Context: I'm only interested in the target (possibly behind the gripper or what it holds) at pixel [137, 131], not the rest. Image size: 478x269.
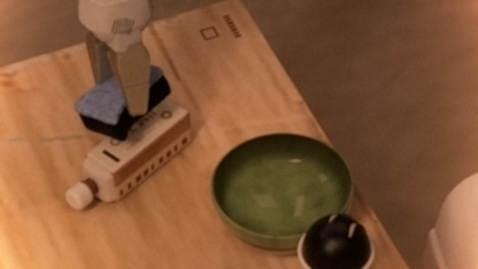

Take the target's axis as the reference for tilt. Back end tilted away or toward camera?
away

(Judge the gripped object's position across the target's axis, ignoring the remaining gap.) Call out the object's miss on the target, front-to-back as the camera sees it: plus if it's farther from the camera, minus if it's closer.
+3.7 mm

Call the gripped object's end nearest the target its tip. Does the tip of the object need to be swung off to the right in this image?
No.

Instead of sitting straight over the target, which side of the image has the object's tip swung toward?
Right

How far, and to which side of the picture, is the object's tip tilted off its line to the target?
16° to the right

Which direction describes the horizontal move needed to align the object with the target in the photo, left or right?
Right

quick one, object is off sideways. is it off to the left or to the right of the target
to the left
